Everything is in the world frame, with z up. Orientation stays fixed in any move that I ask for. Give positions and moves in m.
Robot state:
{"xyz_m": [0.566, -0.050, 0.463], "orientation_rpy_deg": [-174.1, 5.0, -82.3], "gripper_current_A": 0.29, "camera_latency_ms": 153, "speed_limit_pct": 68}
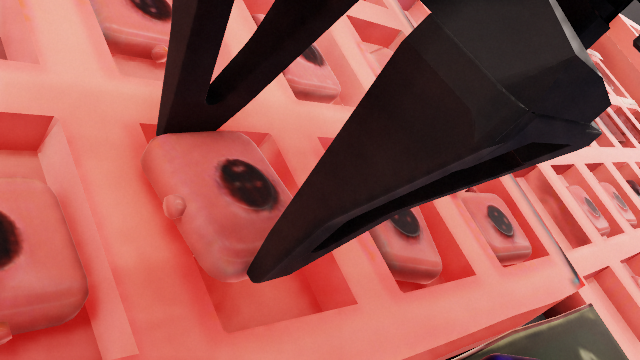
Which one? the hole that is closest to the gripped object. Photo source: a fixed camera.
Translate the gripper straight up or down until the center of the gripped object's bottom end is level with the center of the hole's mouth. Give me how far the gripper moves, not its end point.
[0.000, 0.000, -0.004]
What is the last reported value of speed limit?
68%
